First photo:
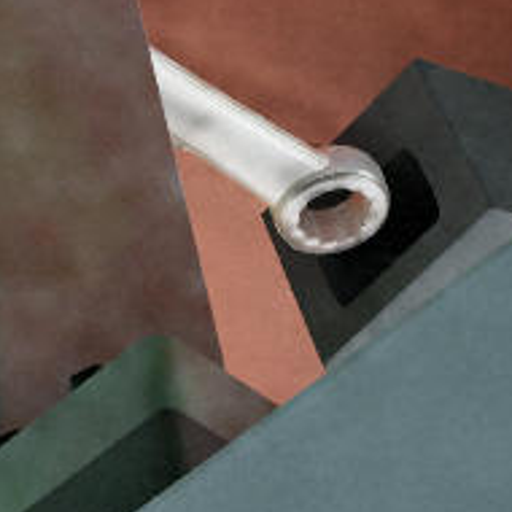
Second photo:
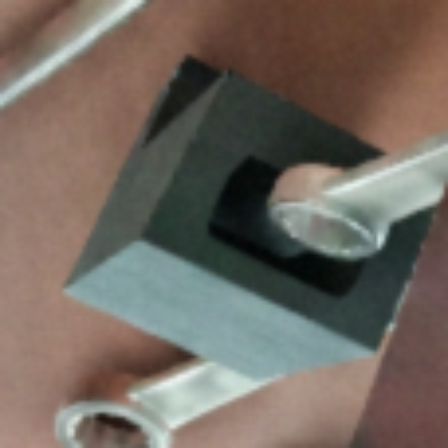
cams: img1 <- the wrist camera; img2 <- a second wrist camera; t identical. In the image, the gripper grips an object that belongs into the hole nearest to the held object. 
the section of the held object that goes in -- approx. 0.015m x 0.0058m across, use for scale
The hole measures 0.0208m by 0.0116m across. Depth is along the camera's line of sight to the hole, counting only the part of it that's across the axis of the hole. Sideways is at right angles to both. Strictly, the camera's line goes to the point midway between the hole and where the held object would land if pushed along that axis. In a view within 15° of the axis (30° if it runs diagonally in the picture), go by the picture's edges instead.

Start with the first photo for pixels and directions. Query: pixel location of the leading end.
(366, 223)

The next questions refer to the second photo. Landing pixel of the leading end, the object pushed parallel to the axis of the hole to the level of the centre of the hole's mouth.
(296, 226)

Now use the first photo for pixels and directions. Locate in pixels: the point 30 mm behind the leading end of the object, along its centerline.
(208, 124)

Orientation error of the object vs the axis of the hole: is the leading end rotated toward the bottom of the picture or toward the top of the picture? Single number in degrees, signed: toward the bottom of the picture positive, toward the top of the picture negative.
13

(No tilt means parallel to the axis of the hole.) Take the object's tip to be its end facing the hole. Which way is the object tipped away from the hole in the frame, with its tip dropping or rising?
dropping

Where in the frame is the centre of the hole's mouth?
(374, 227)

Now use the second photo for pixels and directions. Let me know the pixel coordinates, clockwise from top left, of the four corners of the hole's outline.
(242, 151), (383, 223), (346, 303), (200, 232)

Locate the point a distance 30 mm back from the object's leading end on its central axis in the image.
(432, 170)

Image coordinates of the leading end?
(299, 225)

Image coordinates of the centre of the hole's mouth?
(294, 227)

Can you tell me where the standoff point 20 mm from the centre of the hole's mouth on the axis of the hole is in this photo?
(345, 202)

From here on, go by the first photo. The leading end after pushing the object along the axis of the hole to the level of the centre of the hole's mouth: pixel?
(374, 225)

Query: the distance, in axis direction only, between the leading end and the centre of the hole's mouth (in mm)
1.5 mm

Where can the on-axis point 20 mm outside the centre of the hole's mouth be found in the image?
(261, 197)

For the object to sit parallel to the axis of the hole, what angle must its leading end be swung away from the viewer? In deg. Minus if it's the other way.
0
